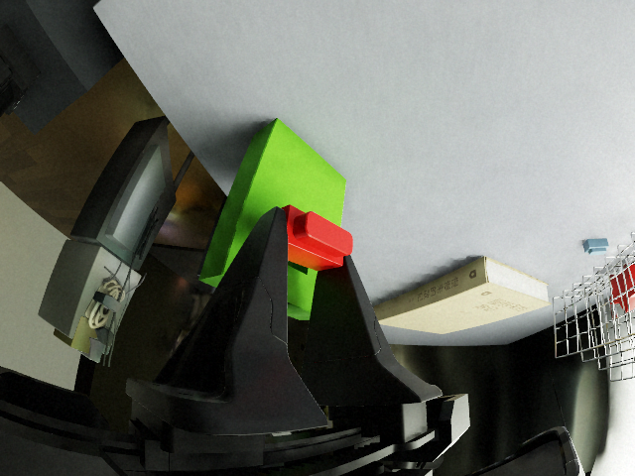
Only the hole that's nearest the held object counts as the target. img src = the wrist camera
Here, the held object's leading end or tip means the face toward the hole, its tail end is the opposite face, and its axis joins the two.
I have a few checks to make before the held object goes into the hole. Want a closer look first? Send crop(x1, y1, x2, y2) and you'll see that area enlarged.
crop(150, 160, 320, 330)
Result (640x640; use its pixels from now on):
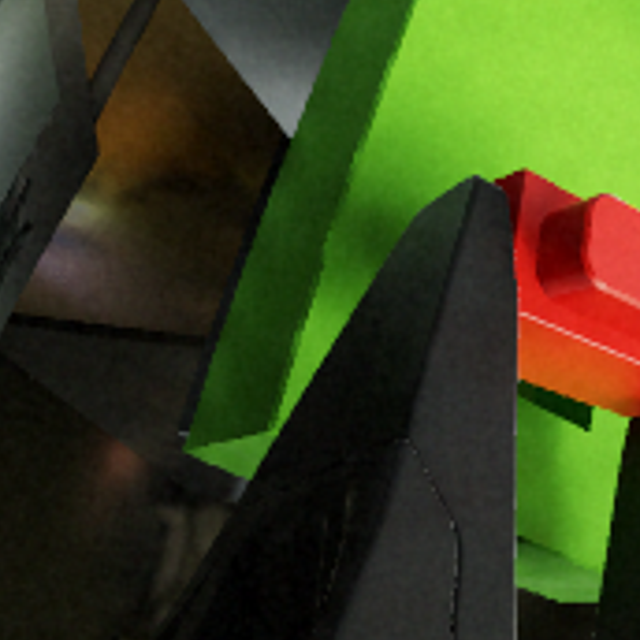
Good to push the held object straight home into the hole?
Not yet. Roll the held object 6.9° clockwise, as seen from its tail end. Move the held object 9 mm away from the camera. Then push it straight in.
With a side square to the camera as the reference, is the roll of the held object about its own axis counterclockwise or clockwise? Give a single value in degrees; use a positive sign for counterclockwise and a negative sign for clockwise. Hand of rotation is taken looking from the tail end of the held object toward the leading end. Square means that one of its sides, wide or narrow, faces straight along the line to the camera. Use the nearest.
-29.8
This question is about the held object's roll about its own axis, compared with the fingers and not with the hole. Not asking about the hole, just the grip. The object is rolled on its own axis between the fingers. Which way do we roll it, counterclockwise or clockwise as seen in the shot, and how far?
Clockwise, 2.5°
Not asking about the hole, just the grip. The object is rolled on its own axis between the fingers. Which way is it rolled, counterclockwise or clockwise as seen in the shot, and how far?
Counterclockwise, 2.5°
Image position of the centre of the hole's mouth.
(508, 325)
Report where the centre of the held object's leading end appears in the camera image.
(533, 320)
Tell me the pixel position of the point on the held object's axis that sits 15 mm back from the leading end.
(631, 293)
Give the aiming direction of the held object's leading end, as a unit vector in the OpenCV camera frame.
[-0.73, 0.20, 0.65]
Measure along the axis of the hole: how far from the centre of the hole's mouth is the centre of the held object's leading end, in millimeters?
13 mm
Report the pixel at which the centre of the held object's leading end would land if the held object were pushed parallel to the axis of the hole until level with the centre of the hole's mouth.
(459, 341)
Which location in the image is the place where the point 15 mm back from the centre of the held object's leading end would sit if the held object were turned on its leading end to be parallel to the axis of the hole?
(633, 291)
